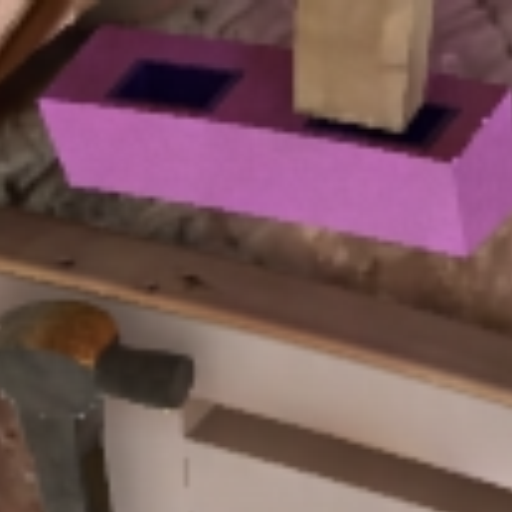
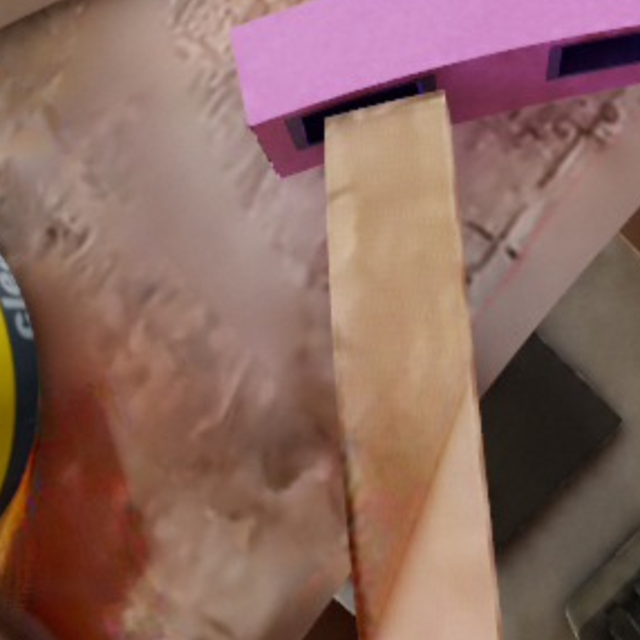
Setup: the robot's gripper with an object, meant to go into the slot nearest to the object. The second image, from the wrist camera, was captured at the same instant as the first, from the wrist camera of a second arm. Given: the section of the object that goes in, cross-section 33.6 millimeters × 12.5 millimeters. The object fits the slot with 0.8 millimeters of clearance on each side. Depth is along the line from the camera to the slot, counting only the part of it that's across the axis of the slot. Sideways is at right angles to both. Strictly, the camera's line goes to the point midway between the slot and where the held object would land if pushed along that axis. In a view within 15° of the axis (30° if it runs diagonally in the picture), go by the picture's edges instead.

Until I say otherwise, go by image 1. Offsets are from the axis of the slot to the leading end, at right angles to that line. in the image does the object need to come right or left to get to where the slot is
right
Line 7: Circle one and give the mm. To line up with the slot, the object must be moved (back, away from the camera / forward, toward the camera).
Forward, toward the camera, 3.5 mm
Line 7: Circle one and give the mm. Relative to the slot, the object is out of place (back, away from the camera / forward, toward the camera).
Back, away from the camera, 3.5 mm
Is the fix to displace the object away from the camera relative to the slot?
No
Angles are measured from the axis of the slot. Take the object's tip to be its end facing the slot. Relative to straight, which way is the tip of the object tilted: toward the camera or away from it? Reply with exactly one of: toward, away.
away
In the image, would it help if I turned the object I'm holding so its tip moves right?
Yes
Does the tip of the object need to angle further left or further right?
Further right
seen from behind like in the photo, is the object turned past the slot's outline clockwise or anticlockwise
anticlockwise
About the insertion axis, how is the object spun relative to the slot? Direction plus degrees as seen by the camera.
CCW 6°
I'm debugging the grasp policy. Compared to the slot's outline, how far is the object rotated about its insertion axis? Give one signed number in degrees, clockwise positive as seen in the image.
-6°
